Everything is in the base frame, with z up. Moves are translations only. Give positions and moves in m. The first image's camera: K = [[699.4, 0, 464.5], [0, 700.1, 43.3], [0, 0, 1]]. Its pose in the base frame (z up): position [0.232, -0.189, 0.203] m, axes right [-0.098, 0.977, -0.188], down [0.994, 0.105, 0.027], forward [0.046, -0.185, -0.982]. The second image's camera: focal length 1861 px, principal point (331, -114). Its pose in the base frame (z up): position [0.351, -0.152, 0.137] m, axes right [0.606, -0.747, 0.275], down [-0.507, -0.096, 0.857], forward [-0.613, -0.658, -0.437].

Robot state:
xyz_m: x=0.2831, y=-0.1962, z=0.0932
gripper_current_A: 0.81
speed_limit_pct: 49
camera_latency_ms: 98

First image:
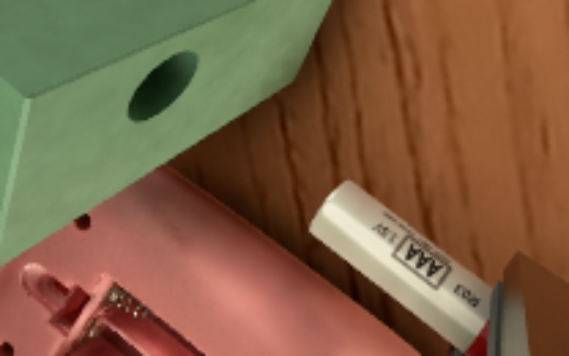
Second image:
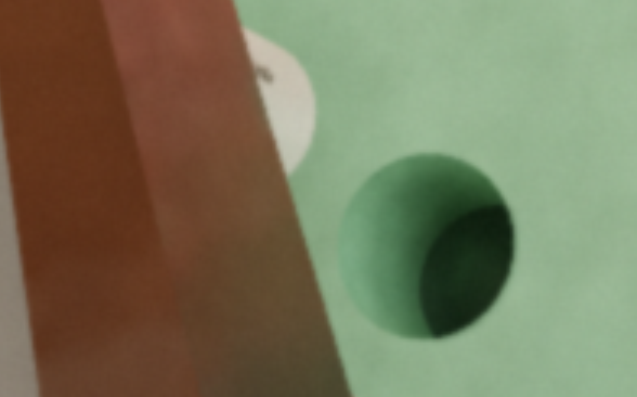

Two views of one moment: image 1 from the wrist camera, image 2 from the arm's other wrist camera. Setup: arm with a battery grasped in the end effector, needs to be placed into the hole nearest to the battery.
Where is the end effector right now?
x=0.2831, y=-0.1962, z=0.0932
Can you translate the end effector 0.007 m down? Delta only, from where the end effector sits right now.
x=0.0000, y=0.0000, z=-0.0070
